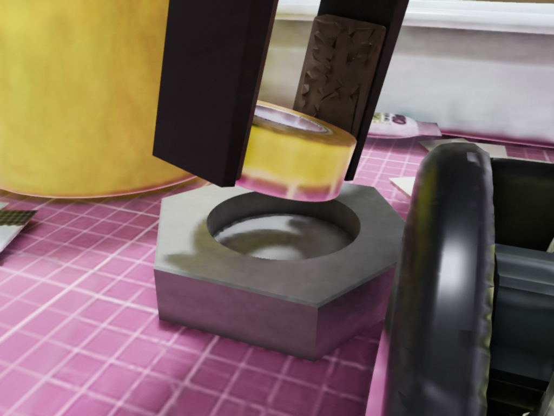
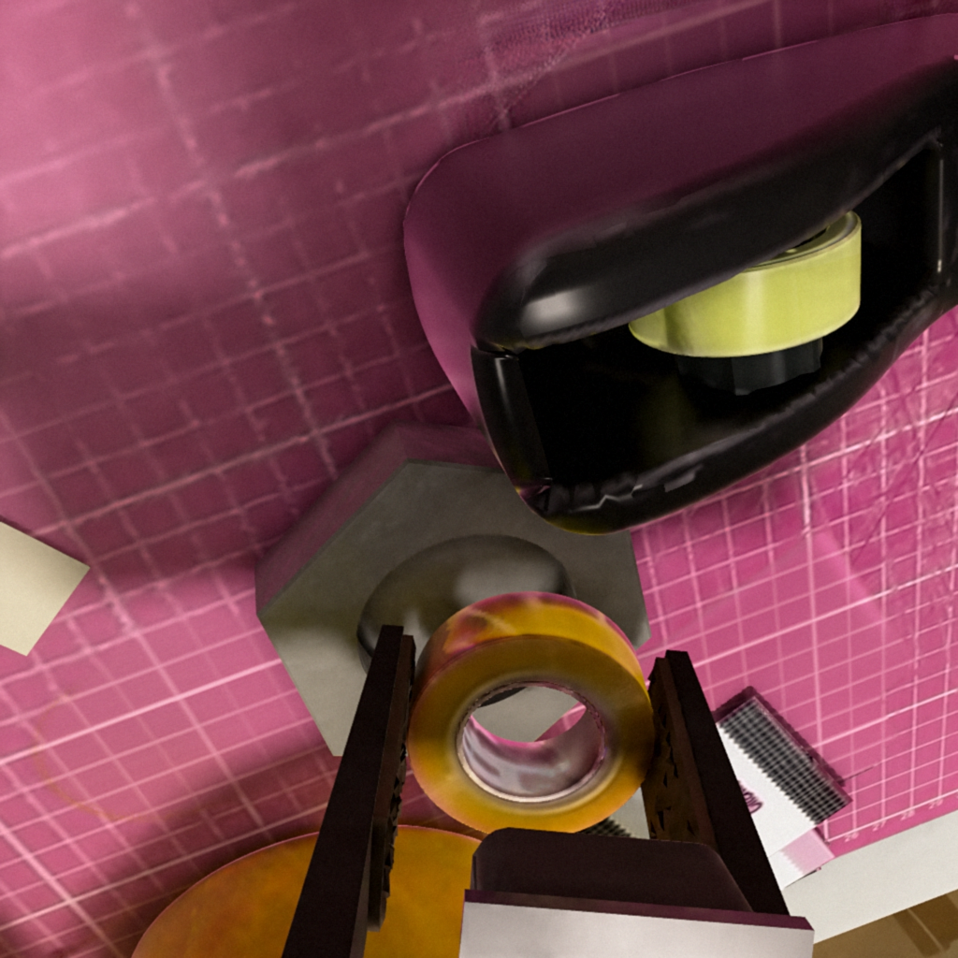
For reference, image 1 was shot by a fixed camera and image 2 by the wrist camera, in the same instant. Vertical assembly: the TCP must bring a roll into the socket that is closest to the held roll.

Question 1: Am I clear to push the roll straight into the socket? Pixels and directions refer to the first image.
Not yet. Tilt the roll's back end 15 degrees left and 6 degrees toward the camera, pivoting on its leading end. Move the roll 6.2 mm right and 4.8 mm away from the camera. Then slide it straight in.
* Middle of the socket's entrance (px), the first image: (283, 219)
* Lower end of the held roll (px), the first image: (263, 170)
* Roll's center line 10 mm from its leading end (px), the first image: (272, 136)
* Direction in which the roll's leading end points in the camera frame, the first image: [-0.28, 0.91, 0.31]
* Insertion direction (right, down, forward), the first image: [-0.02, 0.90, 0.43]
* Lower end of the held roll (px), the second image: (527, 690)
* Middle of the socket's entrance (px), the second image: (469, 628)
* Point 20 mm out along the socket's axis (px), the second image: (492, 695)
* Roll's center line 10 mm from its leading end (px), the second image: (529, 723)
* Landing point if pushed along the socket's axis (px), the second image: (503, 631)
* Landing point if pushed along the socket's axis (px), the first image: (263, 226)
